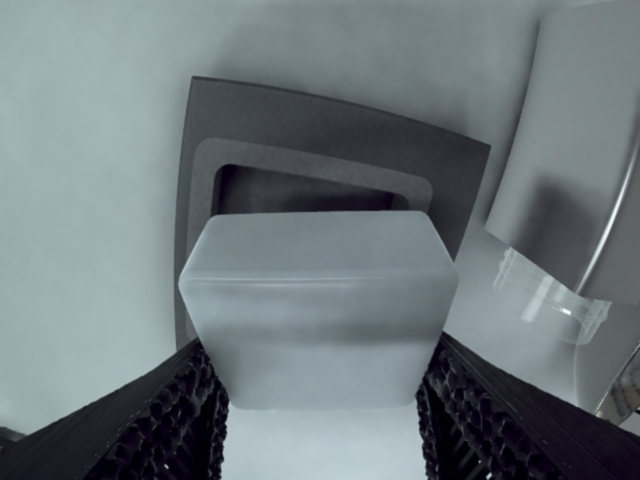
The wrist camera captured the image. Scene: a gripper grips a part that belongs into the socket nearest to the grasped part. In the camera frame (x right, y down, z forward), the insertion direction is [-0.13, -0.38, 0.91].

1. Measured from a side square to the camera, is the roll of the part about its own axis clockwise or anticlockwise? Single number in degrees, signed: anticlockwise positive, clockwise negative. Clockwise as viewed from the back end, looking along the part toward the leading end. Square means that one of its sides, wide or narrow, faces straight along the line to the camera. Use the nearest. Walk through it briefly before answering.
Across its leading end, its midline runs from [225, 297] to [415, 293]
Square to the camera, that would run from [224, 296] to [415, 294]
So it's rolled about 1° anticlockwise
Answer: 1
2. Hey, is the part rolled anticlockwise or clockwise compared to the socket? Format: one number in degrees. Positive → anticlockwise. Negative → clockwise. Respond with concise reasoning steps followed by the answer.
Across its leading end, its midline runs from [225, 297] to [415, 293]
Matched to the socket, that would run from [222, 280] to [409, 309]
So it's rolled about 14° anticlockwise
Answer: 14
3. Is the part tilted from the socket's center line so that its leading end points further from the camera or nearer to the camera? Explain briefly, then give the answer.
If it were straight, the part would be seen about 34° from end-on
It's seen about 44° from end-on
Its back end leans 44 - 34 = 10° further from the camera, so its leading end points nearer to the camera
Answer: Nearer
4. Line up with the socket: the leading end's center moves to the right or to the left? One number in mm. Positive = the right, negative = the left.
-4.3
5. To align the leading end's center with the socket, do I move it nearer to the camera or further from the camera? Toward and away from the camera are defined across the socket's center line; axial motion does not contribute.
Nearer
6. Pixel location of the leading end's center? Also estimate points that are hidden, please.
[320, 297]
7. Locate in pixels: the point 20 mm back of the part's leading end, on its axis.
[320, 350]
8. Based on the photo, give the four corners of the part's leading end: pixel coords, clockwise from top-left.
[203, 214], [432, 210], [401, 350], [242, 353]
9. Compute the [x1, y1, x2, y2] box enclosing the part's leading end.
[203, 210, 432, 353]
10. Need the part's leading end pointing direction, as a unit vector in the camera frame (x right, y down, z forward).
[-0.01, -0.56, 0.83]
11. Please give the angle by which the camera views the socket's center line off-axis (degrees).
28°
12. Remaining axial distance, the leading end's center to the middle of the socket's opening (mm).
9.1 mm
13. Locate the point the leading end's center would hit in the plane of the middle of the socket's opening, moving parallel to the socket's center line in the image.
[316, 282]
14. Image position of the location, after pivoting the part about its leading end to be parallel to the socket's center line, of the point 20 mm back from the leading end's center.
[330, 339]
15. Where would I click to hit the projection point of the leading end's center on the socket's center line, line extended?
[302, 284]
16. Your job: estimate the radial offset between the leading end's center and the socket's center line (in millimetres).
7.1 mm
